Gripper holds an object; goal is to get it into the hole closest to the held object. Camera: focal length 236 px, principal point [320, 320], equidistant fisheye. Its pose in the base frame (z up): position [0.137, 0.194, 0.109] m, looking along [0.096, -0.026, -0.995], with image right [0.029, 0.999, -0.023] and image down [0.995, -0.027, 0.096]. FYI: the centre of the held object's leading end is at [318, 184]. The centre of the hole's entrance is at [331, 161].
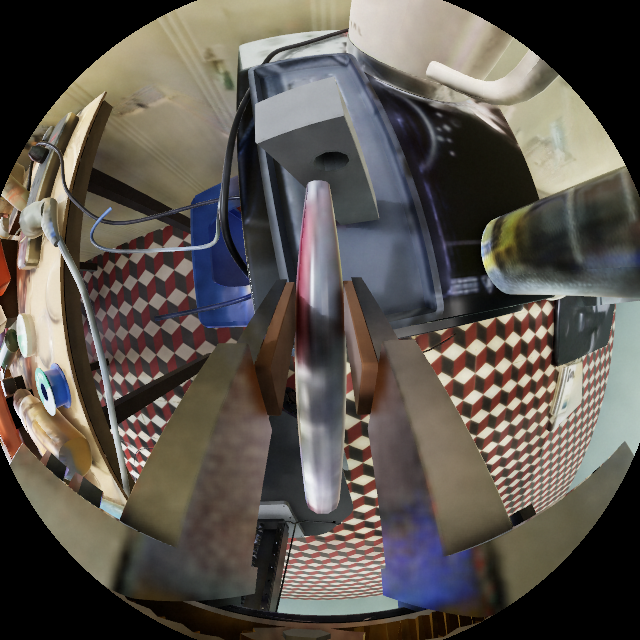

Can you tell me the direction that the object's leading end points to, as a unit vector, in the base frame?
[-0.99, 0.02, 0.10]

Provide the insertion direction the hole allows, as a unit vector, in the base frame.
[-1.00, -0.08, 0.00]

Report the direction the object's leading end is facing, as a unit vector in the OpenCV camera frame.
[-0.01, -0.98, -0.19]

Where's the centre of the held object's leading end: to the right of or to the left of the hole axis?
left

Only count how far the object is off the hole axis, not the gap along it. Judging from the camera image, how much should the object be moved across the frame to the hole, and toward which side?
5.5 mm toward the right

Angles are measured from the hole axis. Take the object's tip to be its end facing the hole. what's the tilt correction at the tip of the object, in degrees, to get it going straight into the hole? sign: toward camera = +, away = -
-5.4°

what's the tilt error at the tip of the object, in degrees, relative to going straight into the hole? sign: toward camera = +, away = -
+5.4°

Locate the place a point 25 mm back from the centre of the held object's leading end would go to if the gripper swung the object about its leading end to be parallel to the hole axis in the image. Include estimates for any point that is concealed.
[326, 251]

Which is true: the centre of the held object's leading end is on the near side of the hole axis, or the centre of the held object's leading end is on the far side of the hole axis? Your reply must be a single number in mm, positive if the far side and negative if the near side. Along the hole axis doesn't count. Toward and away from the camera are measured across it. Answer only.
6.7

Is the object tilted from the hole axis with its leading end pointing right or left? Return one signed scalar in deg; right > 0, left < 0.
6.1

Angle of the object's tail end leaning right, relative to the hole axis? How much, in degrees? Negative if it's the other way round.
-6.1

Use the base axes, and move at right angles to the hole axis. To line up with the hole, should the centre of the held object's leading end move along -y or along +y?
+y

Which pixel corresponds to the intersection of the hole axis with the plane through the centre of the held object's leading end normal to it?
[333, 173]

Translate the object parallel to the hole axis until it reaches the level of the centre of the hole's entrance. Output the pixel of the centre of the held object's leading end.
[316, 173]

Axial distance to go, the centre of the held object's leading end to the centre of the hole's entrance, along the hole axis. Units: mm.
4.9 mm
